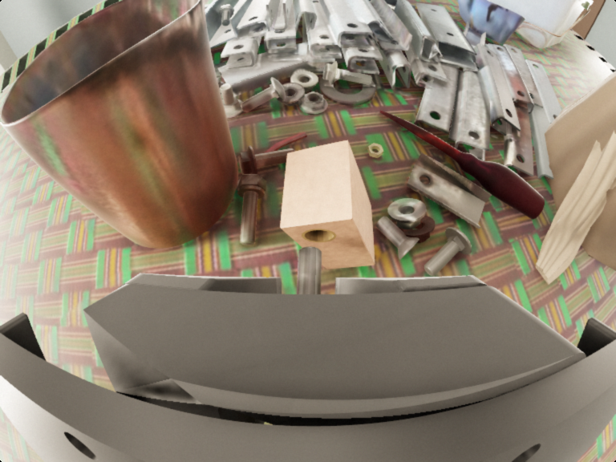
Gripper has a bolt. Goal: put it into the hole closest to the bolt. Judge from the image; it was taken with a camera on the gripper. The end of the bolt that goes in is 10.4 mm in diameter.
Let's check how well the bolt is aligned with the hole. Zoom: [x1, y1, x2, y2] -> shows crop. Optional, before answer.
[270, 200, 380, 310]
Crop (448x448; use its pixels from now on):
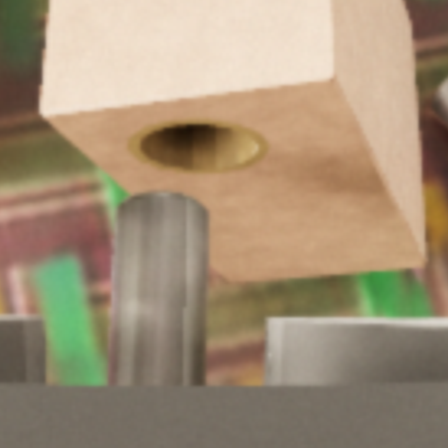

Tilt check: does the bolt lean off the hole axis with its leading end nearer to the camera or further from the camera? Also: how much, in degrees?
nearer, 2°

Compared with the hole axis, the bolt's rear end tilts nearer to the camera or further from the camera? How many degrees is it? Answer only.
further, 2°

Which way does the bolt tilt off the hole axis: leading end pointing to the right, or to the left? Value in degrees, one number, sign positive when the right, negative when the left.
0

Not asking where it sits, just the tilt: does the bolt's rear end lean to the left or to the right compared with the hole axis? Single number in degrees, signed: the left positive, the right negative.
0
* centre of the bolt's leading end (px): [162, 201]
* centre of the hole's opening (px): [198, 148]
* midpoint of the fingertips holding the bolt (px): [155, 375]
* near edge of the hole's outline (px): [199, 123]
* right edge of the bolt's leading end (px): [210, 203]
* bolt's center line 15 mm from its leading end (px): [158, 337]
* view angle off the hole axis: 67°
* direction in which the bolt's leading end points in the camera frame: [0.03, -0.93, 0.37]
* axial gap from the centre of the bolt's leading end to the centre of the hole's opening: 6.6 mm
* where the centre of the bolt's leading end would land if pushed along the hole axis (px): [164, 145]
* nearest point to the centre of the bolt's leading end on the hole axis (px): [196, 204]
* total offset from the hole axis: 3.8 mm
